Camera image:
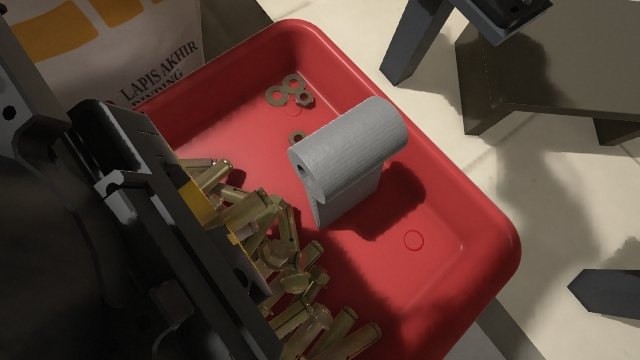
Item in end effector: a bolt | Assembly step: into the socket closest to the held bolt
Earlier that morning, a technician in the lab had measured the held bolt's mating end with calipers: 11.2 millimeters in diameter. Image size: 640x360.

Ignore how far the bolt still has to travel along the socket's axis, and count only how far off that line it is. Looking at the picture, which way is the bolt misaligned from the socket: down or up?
Up
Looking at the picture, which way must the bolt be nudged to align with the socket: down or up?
Down
